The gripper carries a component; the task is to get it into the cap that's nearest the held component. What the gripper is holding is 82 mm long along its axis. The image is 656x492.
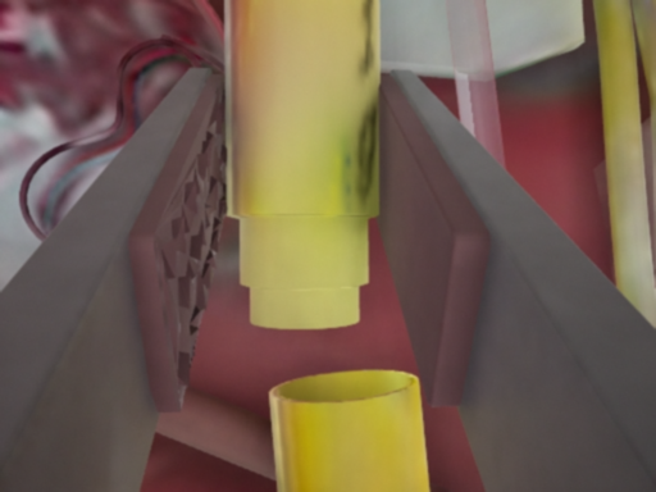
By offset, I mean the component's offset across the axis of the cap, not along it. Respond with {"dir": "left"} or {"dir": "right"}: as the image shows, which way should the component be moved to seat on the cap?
{"dir": "right"}
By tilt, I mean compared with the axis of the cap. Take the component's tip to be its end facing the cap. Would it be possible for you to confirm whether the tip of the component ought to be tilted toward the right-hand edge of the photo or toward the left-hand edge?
It ought to be tilted toward the right-hand edge.
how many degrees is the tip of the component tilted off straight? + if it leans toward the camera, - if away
-3°
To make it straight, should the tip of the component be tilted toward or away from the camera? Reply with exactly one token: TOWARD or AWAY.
TOWARD
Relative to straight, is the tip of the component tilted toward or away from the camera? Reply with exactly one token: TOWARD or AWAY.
AWAY
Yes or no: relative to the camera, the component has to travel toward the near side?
No
